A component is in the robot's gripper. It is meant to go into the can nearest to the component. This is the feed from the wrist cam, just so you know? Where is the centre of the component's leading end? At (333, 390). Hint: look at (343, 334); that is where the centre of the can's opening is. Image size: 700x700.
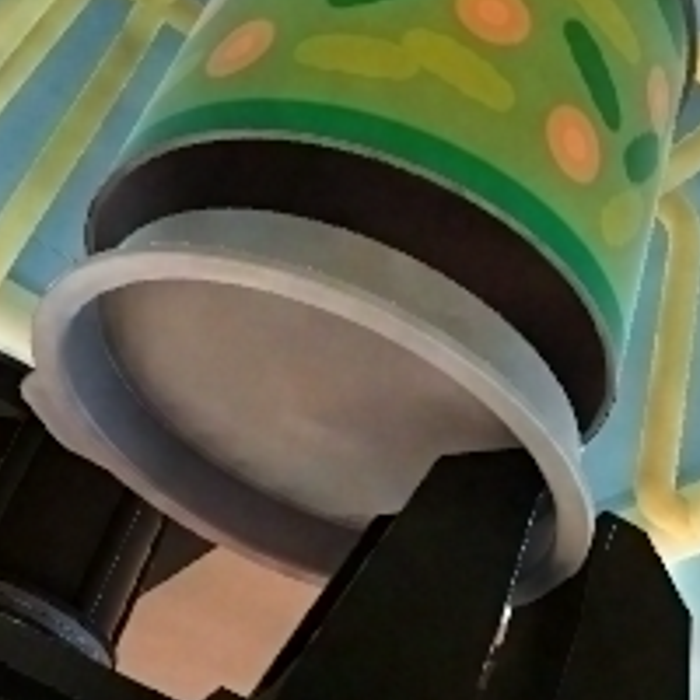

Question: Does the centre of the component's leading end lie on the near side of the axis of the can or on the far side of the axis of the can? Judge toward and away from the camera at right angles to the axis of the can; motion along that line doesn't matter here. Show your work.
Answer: Leading end at (333, 390), can at (343, 334)
Gap along the axis ≈ 5.3 mm
Pushed straight in, it lands at (347, 354)
Its miss has a component of 17.9 px to the far side
Scale that way ≈ 4.58 px/mm
Offset = 17.9 / 4.58 = 3.9 mm
So: far side
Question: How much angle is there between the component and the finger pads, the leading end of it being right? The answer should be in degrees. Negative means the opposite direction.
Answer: -1
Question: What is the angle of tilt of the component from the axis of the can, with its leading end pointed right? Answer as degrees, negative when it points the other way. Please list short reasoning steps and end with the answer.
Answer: Leading end at (333, 390)
10 mm back along its center line: (300, 460)
If it were straight, that would be at (305, 462)
The difference has a component of 5.1 px left
At about 8.95 px/mm, that's 5.1 / 8.95 = 0.6 mm
Its back end leans asin(0.6 / 10) = 3° that way, so its leading end points right
So: 3
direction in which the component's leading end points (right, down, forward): [0.33, -0.76, 0.56]
